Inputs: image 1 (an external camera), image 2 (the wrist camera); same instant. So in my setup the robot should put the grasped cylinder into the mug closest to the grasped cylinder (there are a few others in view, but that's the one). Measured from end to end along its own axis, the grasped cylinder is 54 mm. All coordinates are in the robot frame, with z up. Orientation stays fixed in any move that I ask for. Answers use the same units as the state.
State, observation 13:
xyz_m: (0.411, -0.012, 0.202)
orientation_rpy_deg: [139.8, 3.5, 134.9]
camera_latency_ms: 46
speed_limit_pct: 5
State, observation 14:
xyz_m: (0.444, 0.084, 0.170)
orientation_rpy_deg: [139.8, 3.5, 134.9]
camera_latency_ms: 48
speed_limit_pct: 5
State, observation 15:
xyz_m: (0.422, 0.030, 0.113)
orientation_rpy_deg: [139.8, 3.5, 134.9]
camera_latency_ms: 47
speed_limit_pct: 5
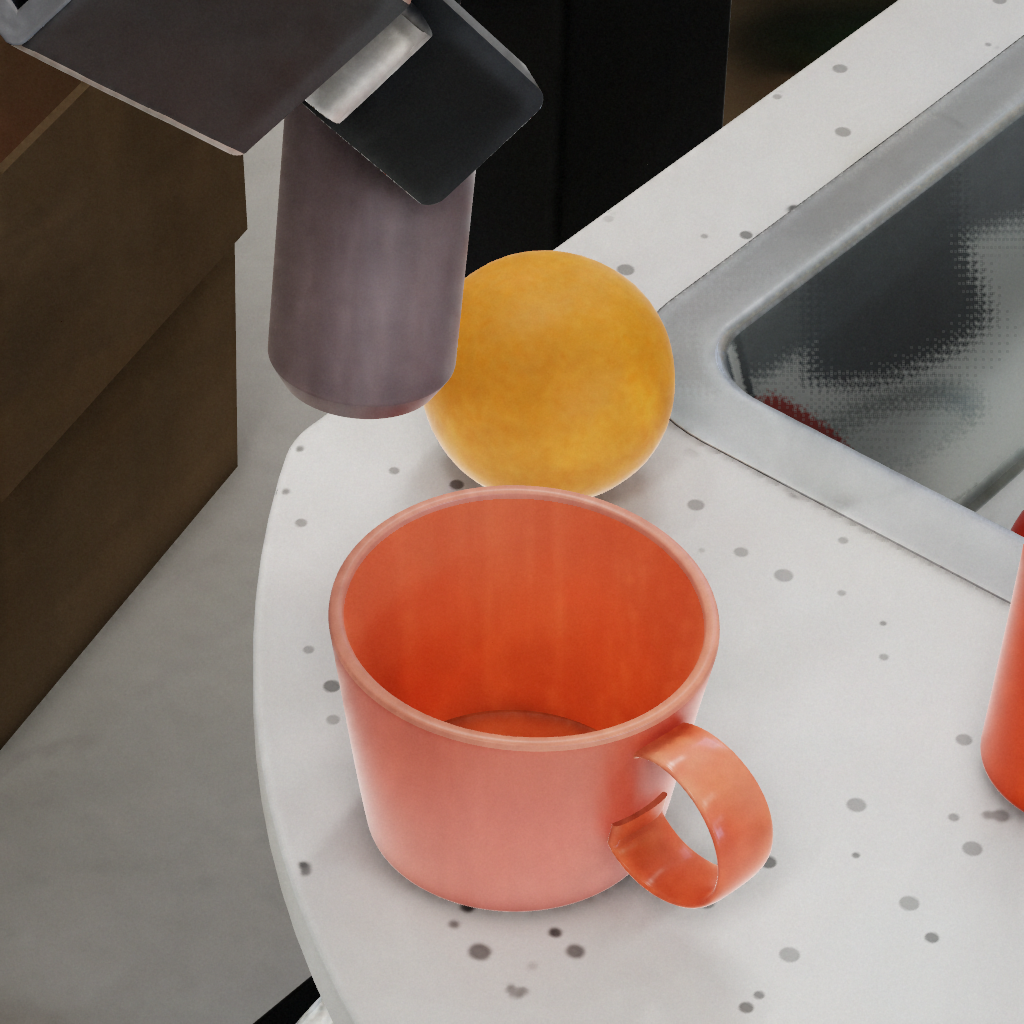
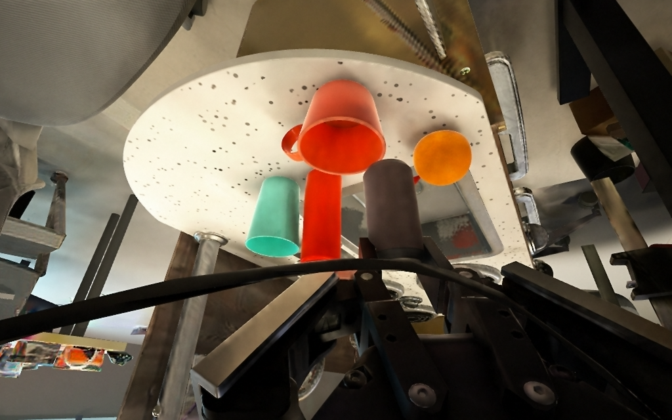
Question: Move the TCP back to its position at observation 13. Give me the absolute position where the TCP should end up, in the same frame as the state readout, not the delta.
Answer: (0.411, -0.012, 0.202)

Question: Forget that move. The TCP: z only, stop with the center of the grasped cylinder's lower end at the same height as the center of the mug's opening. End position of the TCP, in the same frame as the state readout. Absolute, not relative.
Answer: (0.422, 0.030, 0.085)
